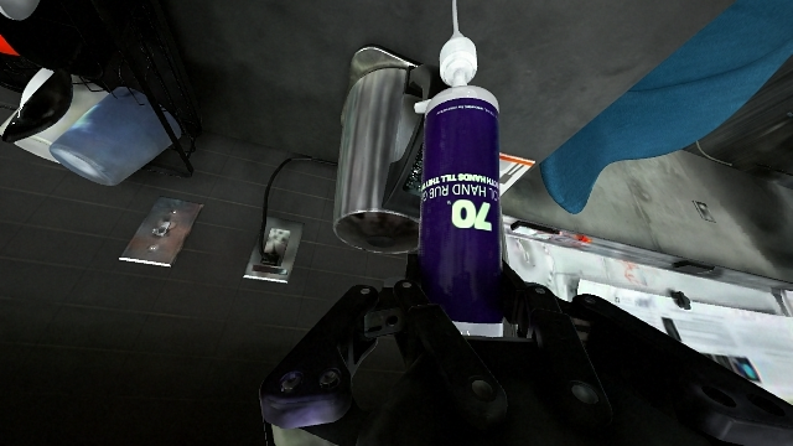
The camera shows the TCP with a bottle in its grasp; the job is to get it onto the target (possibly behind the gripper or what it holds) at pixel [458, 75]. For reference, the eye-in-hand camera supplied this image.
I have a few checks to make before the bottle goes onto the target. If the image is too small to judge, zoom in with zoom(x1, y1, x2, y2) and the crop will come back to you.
zoom(360, 50, 560, 250)
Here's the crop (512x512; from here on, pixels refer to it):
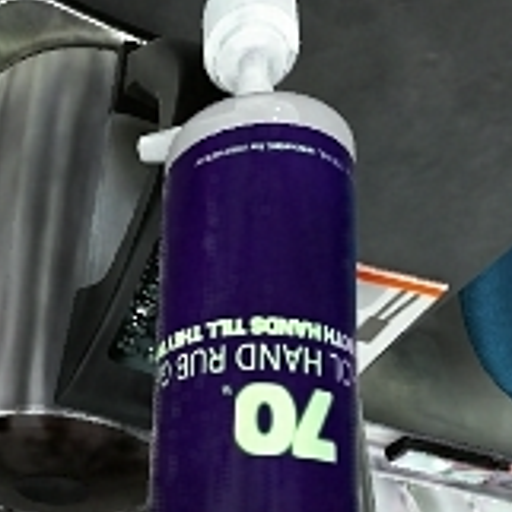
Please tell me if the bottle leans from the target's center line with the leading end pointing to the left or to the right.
Right
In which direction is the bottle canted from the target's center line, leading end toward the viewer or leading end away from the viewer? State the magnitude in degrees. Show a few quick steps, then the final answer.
If it were straight, the bottle would be seen about 38° from end-on
It's seen about 53° from end-on
Its back end leans 53 - 38 = 15° away from the viewer, so its leading end points toward the viewer
Answer: Toward, 15°
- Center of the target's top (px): [251, 65]
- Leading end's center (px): [256, 149]
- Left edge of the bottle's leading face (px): [172, 159]
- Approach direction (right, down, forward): [0.07, -0.88, 0.47]
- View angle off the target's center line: 32°
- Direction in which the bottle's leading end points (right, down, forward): [0.07, -0.97, 0.24]
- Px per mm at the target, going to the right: 3.7
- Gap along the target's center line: 34.1 mm
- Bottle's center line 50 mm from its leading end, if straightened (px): [266, 296]
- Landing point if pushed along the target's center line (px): [251, 70]
